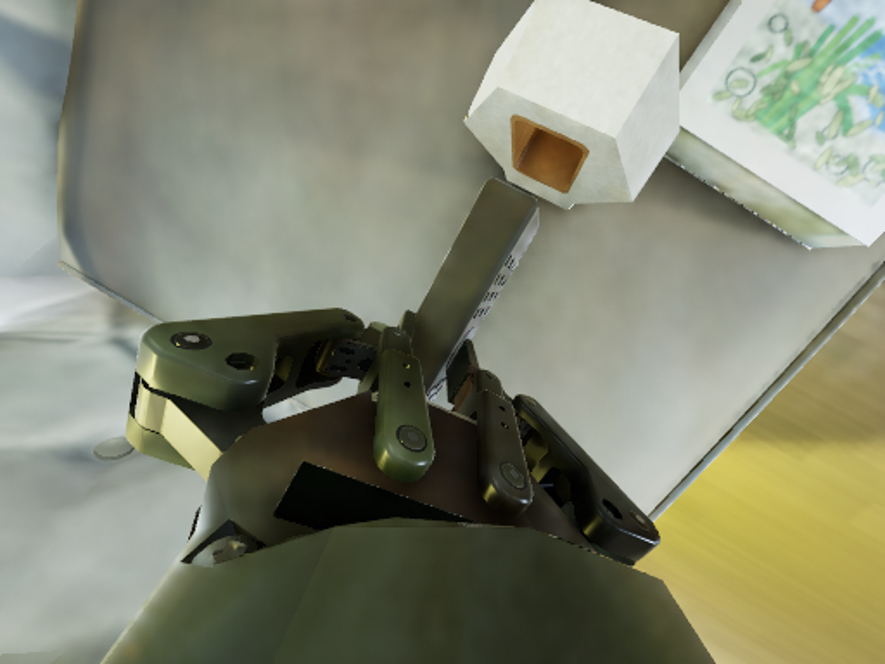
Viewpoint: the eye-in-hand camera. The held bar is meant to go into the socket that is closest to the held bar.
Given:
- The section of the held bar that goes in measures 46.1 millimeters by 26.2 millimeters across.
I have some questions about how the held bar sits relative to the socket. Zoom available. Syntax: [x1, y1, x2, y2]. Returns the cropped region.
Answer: [300, 0, 740, 440]
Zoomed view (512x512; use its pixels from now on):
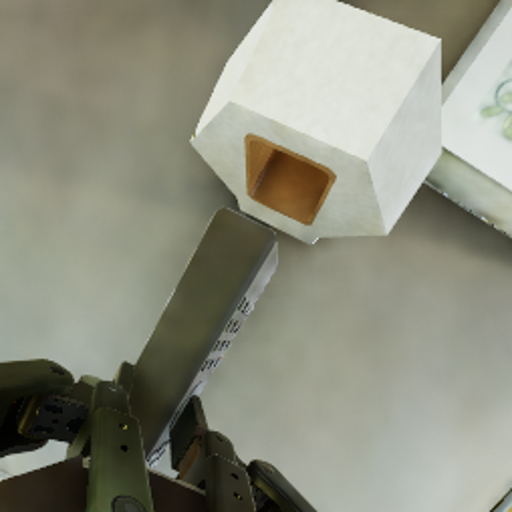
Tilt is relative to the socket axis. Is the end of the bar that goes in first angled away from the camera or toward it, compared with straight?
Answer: toward
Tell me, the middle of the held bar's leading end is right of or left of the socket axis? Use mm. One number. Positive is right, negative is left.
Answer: -1.1
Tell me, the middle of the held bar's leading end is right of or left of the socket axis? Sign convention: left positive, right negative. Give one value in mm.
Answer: 1.1
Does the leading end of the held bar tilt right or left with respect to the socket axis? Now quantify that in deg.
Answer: 1° right
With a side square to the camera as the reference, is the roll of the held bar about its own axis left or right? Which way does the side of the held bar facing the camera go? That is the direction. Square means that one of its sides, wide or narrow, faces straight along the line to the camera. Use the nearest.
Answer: left
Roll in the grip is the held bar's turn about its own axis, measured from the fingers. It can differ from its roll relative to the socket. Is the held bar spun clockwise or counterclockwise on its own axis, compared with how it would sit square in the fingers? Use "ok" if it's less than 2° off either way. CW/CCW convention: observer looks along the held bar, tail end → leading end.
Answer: counterclockwise
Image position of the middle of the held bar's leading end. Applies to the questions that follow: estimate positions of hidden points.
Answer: (254, 234)
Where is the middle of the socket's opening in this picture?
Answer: (283, 187)
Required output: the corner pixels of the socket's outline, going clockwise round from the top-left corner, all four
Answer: (248, 136), (332, 174), (307, 224), (250, 196)
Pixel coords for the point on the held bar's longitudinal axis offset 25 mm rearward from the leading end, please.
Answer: (223, 288)
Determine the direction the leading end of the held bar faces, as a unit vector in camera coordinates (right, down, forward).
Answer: [0.47, -0.83, -0.29]
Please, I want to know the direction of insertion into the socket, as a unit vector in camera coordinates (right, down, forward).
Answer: [0.47, -0.85, -0.26]
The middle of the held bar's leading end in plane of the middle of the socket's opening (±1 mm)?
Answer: no
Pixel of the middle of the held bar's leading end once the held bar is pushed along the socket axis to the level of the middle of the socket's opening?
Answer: (280, 186)
